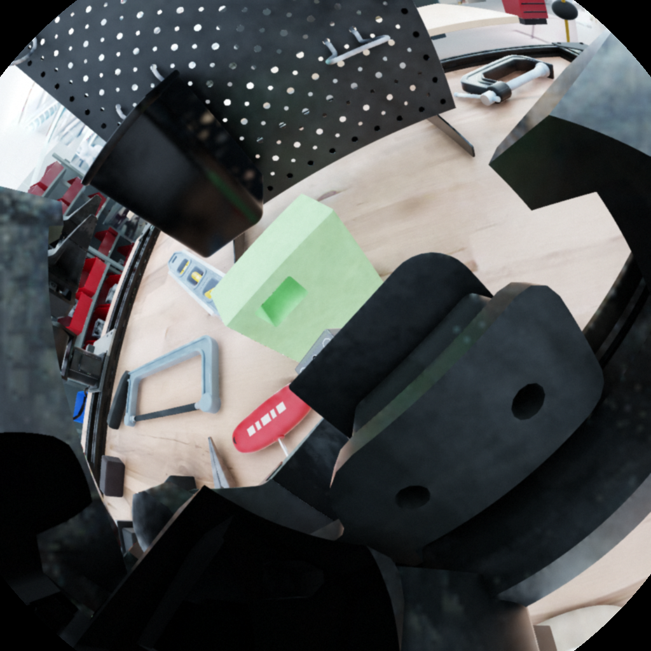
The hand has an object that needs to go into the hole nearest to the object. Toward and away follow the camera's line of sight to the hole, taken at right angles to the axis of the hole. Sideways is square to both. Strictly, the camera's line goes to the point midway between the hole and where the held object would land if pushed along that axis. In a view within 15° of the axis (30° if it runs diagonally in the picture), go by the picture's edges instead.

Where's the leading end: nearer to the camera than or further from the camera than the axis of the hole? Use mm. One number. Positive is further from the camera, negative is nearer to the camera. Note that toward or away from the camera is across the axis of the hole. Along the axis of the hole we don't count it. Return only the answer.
-0.4
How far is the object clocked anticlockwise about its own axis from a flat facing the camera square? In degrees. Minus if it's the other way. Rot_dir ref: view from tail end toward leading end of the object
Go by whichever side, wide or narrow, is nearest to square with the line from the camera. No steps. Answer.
+31
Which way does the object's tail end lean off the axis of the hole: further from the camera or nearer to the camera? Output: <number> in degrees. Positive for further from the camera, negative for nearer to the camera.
+13
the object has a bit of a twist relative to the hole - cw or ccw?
ccw
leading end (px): x=320, y=347
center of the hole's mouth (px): x=282, y=302
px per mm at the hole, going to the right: 2.0
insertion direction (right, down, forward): [-0.54, -0.59, 0.61]
